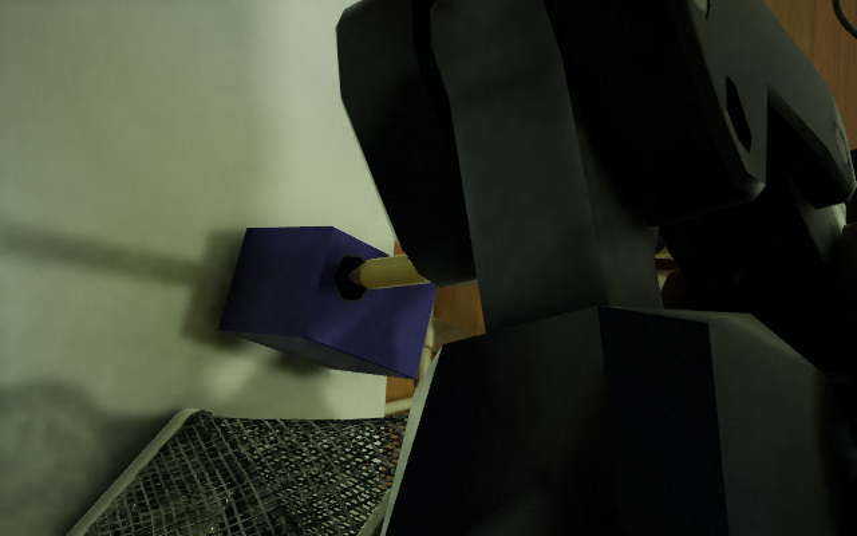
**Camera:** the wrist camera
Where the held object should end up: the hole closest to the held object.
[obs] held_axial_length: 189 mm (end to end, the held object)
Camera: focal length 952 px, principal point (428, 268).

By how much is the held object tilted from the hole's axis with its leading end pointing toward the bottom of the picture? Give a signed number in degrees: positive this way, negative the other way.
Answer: 5
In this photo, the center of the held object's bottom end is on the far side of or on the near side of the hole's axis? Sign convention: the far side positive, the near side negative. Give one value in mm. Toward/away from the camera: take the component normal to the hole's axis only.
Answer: -3
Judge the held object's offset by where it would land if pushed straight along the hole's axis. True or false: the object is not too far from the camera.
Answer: True
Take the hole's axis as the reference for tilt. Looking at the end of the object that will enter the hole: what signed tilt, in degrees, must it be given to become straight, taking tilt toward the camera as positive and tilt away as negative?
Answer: 8°
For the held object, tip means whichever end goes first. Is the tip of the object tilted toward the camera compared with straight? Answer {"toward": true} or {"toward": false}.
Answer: {"toward": false}
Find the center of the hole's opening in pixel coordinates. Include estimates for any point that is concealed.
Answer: (352, 278)
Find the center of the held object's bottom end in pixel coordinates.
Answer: (346, 277)
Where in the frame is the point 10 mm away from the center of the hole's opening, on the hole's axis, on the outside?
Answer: (378, 279)
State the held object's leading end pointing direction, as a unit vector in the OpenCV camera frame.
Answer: [-0.65, 0.08, 0.75]
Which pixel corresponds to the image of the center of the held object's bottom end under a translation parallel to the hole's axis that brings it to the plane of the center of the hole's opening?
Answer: (344, 277)
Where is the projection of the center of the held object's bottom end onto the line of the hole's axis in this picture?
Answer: (354, 278)
